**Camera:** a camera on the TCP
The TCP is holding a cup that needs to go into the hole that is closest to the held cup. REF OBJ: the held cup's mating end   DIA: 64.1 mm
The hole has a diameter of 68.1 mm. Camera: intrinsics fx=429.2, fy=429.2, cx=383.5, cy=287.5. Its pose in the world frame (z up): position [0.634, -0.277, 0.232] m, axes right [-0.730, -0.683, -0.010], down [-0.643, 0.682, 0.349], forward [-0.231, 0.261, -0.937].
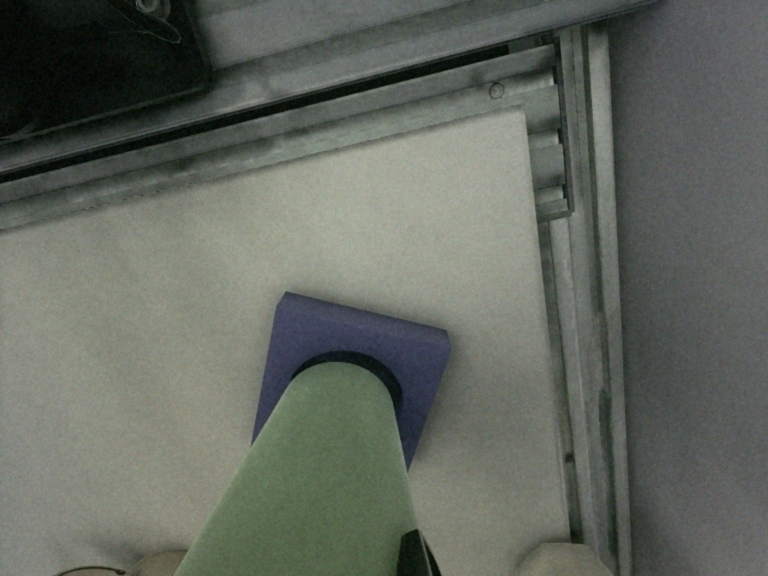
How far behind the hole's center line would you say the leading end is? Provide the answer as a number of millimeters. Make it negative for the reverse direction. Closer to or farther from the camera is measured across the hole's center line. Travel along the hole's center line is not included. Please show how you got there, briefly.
Leading end at (338, 408), hole at (344, 402)
Gap along the axis ≈ 9.9 mm
Pushed straight in, it lands at (340, 397)
Its miss has a component of 4.2 px toward the viewer
Scale that way ≈ 1.46 px/mm
Offset = 4.2 / 1.46 = 2.9 mm
=> -2.9
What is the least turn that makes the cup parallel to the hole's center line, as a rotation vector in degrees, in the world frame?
[0, 0, 0]
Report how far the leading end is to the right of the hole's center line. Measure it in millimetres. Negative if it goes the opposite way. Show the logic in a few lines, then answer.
Leading end at (338, 408), hole at (344, 402)
Gap along the axis ≈ 9.9 mm
Pushed straight in, it lands at (340, 397)
Its miss has a component of 5.1 px to the left
Scale that way ≈ 1.74 px/mm
Offset = 5.1 / 1.74 = 2.9 mm
=> -2.9
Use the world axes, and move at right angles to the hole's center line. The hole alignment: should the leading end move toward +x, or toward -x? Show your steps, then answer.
Move to the right ≈ 2.9 mm, along [-0.84, -0.55, 0.00]
Move away from the viewer ≈ 2.8 mm, along [-0.55, 0.84, 0.00]
x: 2.9 × -0.84 + 2.8 × -0.55 = -4.0 mm
=> -x
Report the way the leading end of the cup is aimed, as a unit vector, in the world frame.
[0.00, 0.00, -1.00]
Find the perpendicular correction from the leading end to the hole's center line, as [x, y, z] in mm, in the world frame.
[-4.0, 0.8, 0.0]
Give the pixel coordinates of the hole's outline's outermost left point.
(285, 393)
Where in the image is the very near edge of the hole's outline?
(353, 351)
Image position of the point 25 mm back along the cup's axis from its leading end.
(332, 438)
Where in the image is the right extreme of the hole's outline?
(402, 411)
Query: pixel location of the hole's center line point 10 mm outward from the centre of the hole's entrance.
(342, 413)
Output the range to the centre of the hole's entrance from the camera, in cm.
25.8 cm
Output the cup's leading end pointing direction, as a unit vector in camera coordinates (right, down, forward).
[0.01, -0.35, 0.94]
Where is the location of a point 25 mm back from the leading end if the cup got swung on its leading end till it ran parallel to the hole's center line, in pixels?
(332, 438)
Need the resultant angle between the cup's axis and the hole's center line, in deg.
0°
